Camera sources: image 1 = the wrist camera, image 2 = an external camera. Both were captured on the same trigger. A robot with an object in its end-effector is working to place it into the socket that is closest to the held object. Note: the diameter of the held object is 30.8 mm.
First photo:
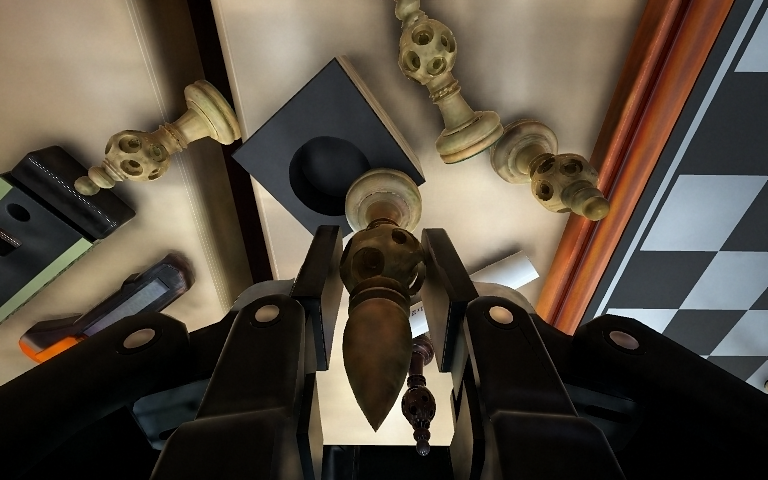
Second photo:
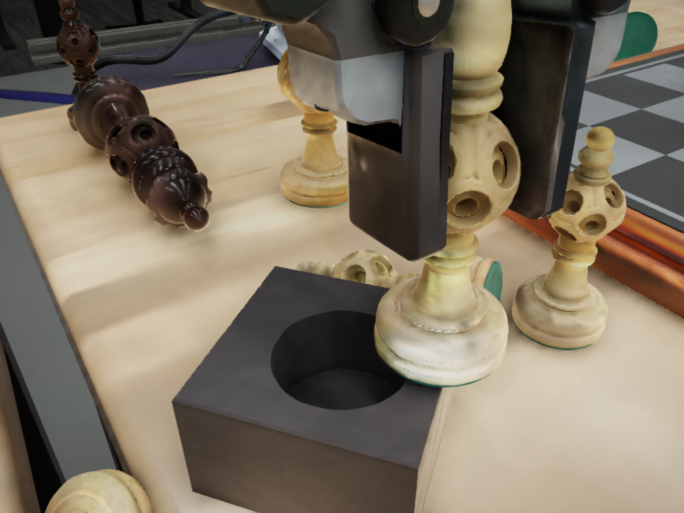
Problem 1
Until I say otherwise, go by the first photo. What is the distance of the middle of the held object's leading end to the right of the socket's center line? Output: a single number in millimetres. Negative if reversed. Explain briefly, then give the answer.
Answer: Leading end at (383, 202), socket at (331, 178)
Gap along the axis ≈ 1.2 mm
Pushed straight in, it lands at (383, 201)
Its miss has a component of 55.6 px to the right
Scale that way ≈ 2.47 px/mm
Offset = 55.6 / 2.47 = 22.5 mm
Answer: 22.5
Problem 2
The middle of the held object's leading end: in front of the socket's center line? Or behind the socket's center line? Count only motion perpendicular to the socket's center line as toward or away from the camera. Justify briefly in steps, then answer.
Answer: The first photo: leading end at (383, 202), socket at (331, 178)
The second photo: leading end at (438, 341), socket at (341, 355)
Let g be the gap along the axis, d the offset away from the first photo's camera, and s the offset to the right in the first photo
s ≈ 22.5 mm
In the first photo it looks 0.3 mm out along the axis: 0.38 g + 0.9 d - 0.21 s = 0.3
In the second photo it looks 3.0 mm out along the axis: 0.73 g - 0.64 d + 0.24 s = 3.0
Solving: g = 1.2 mm, d = 5.1 mm
Answer: Behind
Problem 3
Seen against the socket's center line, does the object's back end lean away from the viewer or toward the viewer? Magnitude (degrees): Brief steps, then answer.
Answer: Leading end at (383, 202)
50 mm back along its center line: (383, 279)
If it were straight, that would be at (382, 279)
The difference has a component of 0.1 px toward the viewer
At about 2.89 px/mm, that's 0.1 / 2.89 = 0.0 mm
Its back end leans asin(0.0 / 50) = 0° that way
Answer: 0°
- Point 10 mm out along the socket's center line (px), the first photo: (327, 188)
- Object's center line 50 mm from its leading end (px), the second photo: (459, 143)
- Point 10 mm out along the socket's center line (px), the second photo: (341, 322)
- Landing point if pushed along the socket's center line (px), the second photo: (437, 345)
